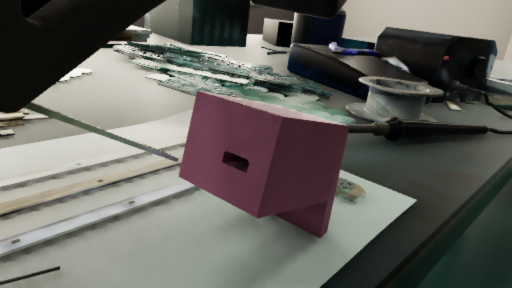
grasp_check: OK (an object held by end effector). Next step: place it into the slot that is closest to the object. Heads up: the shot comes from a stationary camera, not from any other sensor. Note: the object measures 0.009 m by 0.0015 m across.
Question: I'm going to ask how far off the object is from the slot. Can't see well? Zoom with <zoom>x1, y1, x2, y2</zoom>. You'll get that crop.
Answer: <zoom>20, 48, 260, 288</zoom>
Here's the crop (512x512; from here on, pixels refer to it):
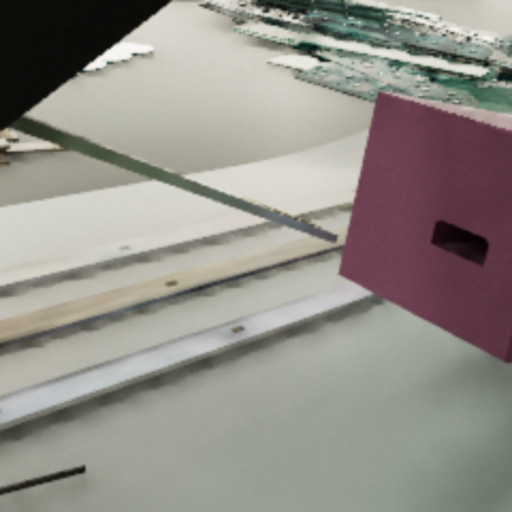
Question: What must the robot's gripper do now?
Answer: Tilt the object's back end 12° down in the image and 18° away from the camera, pivoting on its leading end. Move the object 2.5 mm down in the image and 7.7 mm towards the camera. Then guide it straight in.
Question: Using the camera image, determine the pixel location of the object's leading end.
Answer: (313, 229)
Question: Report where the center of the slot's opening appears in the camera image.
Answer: (459, 241)
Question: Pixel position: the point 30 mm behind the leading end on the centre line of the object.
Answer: (167, 176)
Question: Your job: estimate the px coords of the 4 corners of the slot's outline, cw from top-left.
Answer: (436, 218), (490, 240), (483, 267), (430, 243)
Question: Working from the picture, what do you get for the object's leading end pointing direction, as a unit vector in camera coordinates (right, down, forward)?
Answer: [0.33, 0.23, 0.92]
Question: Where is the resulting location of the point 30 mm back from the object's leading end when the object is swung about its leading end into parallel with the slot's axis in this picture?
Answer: (110, 232)
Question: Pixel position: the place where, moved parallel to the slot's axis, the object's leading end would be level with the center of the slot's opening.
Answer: (425, 228)
